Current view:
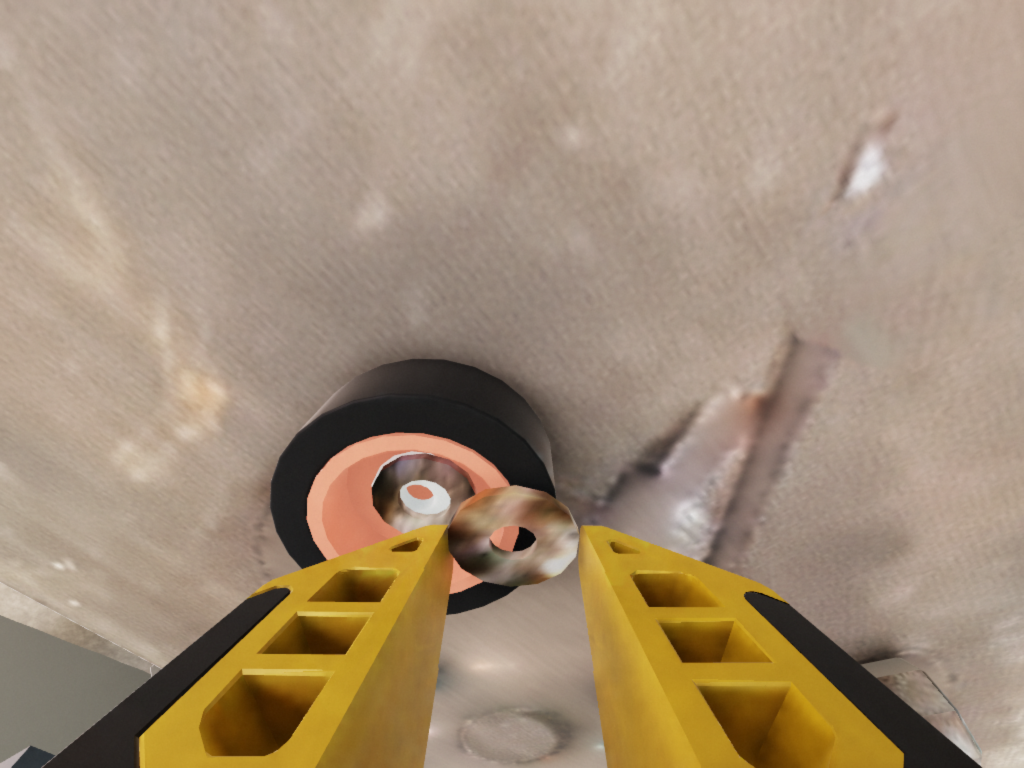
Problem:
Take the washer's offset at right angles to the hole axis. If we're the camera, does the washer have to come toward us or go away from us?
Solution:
away from us

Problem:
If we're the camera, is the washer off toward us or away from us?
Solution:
toward us

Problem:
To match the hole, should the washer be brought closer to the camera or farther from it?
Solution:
Farther

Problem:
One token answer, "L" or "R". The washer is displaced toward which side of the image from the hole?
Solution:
R

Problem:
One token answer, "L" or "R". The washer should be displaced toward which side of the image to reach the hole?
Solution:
L

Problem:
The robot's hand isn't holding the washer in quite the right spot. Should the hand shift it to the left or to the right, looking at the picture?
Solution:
It should shift it to the left.
